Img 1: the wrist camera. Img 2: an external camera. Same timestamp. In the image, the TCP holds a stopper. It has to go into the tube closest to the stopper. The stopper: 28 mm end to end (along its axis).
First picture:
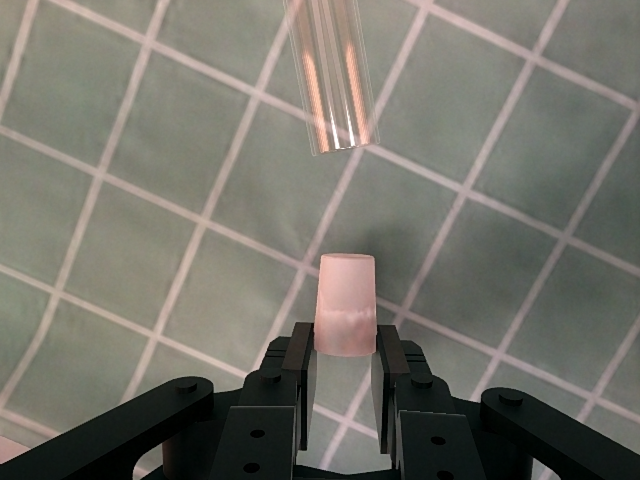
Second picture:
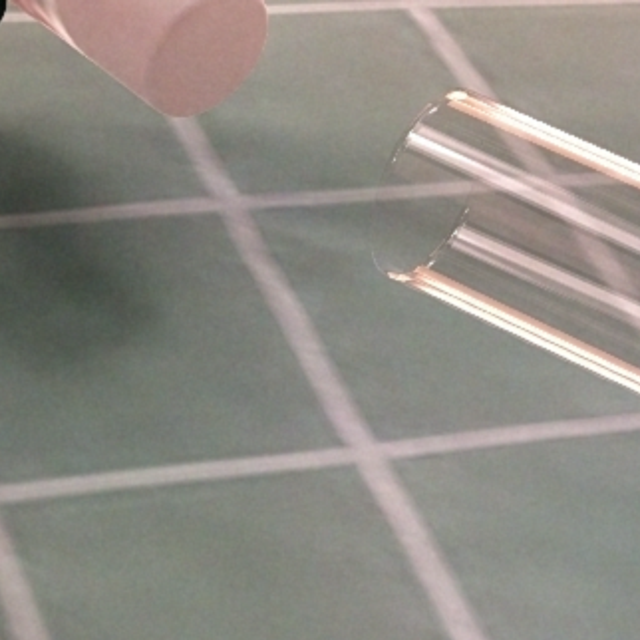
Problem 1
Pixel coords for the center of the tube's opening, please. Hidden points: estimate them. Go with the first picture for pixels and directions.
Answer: (346, 149)
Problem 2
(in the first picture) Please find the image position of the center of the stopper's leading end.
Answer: (347, 255)
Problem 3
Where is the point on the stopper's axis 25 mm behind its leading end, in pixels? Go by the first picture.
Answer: (345, 338)
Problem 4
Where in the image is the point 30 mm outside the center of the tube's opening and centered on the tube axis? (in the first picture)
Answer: (364, 250)
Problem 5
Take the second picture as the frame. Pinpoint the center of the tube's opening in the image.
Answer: (428, 183)
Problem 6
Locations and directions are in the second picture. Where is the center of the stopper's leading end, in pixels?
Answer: (211, 55)
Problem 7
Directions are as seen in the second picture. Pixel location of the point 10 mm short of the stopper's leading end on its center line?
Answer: (151, 3)
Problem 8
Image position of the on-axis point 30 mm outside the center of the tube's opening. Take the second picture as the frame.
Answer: (185, 72)
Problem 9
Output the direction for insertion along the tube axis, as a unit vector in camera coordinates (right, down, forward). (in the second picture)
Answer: [0.84, 0.40, -0.36]
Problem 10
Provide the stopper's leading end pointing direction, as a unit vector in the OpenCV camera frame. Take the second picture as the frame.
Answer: [0.68, 0.59, -0.43]
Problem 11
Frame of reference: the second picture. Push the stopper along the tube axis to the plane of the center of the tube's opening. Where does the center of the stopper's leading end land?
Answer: (457, 166)
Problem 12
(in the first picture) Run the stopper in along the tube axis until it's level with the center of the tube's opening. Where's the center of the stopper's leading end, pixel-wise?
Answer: (328, 152)
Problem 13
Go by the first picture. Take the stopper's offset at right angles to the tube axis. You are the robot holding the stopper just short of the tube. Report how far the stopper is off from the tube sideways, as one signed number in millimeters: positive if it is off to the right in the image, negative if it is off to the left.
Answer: -5.0 mm
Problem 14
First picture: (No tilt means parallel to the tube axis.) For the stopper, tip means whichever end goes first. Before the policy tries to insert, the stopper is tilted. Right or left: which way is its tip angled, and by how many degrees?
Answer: Right, 12 degrees
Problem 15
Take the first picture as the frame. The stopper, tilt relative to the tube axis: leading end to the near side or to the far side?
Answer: Far side
